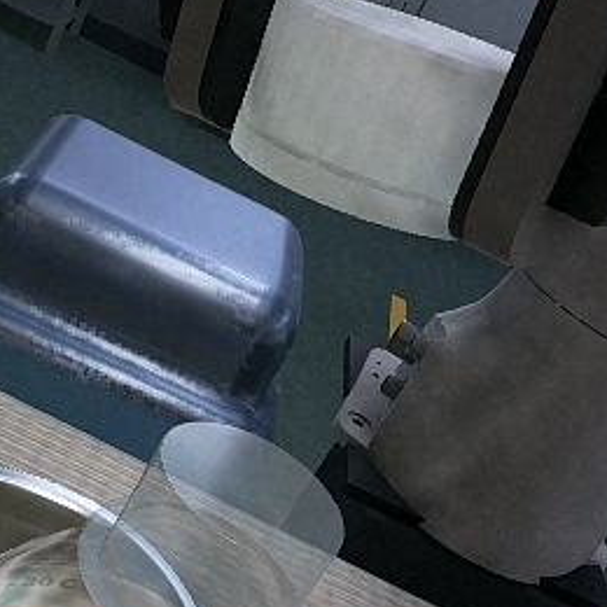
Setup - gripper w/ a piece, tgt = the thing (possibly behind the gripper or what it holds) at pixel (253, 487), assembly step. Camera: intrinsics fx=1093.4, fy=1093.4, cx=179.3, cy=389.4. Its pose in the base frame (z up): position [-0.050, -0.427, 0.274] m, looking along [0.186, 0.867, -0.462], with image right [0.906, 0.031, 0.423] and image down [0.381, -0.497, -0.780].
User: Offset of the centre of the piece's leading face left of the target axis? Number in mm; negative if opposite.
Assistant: 6.8
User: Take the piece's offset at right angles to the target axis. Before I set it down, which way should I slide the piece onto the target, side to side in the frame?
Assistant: Right
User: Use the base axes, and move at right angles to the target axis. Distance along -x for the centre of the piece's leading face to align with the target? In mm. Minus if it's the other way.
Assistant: -5.5
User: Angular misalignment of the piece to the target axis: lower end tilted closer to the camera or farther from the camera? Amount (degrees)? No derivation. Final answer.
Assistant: 0 degrees
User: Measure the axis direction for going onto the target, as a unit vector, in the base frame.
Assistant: [0.00, 0.00, -1.00]
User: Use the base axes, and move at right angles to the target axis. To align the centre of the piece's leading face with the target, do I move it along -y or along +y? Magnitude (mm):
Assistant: 5.4 mm -y
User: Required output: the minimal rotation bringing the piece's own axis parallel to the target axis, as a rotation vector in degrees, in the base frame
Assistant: [3, 9, 0]
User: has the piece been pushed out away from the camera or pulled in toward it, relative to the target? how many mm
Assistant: pushed out away from the camera, 3.6 mm
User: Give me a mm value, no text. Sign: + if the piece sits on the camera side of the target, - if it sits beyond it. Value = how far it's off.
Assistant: -3.6
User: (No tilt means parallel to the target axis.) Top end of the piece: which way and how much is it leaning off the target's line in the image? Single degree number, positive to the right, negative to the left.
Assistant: -9°
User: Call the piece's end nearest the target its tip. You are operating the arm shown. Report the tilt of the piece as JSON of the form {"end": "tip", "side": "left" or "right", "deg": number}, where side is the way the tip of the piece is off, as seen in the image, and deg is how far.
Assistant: {"end": "tip", "side": "right", "deg": 9}
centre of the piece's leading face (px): (365, 182)
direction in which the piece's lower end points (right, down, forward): [-0.28, 0.85, 0.44]
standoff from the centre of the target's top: 37.5 mm
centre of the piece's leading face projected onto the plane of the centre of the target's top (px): (212, 445)
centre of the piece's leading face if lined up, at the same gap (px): (416, 221)
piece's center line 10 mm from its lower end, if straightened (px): (413, 98)
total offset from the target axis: 7.7 mm
